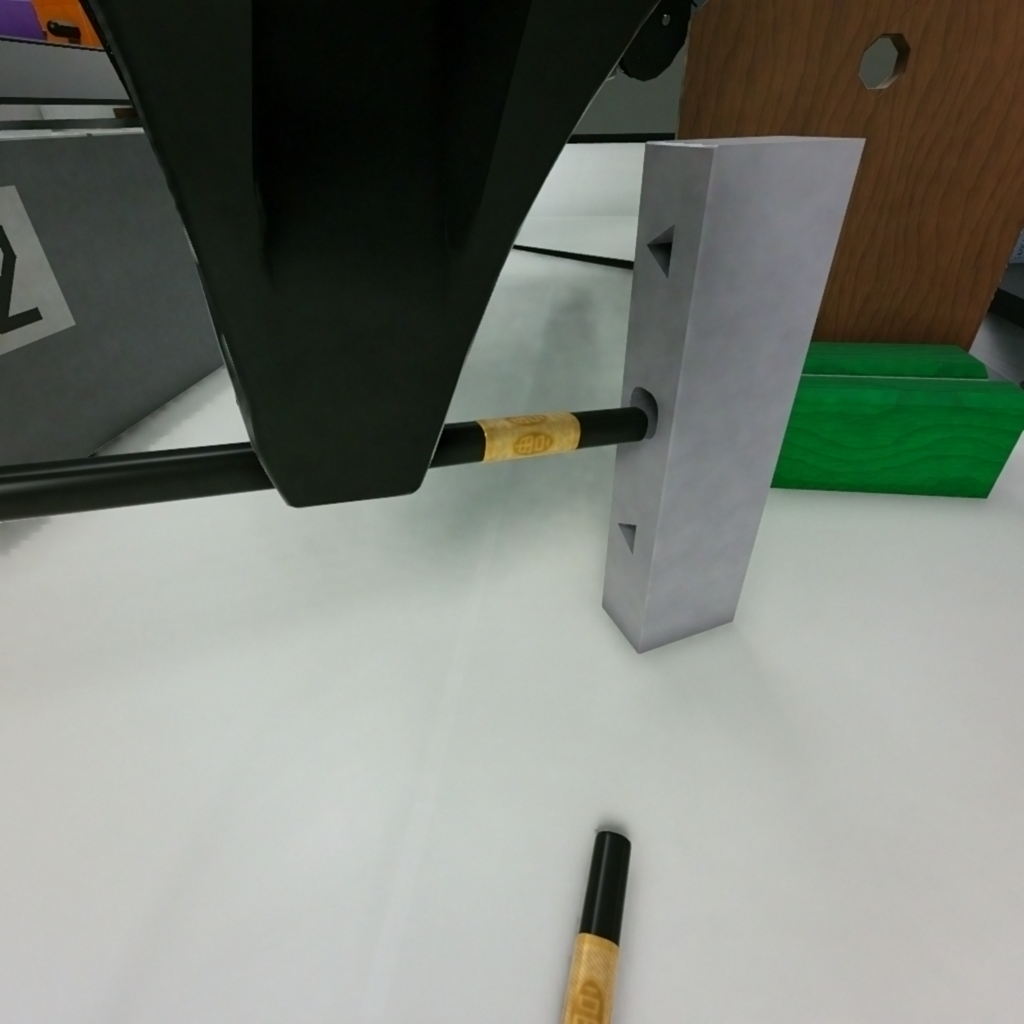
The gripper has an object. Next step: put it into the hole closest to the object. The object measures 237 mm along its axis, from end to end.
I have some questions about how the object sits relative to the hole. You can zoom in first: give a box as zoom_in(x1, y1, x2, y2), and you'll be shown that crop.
zoom_in(540, 330, 710, 500)
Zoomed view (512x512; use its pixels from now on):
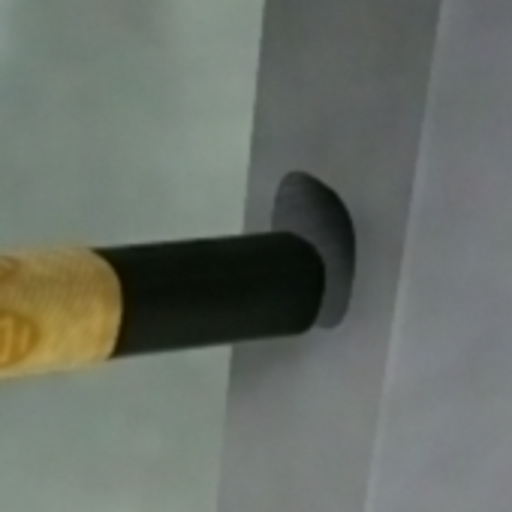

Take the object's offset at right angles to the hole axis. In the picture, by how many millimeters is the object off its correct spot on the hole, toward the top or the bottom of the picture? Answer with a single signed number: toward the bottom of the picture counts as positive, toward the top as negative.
+2.0 mm

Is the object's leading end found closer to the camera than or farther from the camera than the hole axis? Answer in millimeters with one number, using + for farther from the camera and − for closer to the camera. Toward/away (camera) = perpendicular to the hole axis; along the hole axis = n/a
-0.4

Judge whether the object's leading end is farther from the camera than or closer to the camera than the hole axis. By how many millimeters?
closer, 0.4 mm

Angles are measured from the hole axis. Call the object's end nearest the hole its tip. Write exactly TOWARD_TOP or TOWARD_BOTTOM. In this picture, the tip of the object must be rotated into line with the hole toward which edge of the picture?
TOWARD_TOP

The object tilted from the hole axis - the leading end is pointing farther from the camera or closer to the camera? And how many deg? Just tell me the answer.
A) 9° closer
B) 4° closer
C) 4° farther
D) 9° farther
D

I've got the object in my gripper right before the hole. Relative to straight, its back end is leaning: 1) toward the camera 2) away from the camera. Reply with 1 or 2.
1

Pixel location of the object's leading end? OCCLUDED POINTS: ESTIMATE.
(298, 282)

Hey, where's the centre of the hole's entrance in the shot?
(311, 250)

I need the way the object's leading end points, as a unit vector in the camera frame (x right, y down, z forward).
[0.88, -0.15, 0.46]

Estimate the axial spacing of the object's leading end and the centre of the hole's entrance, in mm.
1.7 mm

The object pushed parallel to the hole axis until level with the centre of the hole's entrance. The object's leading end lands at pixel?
(319, 278)
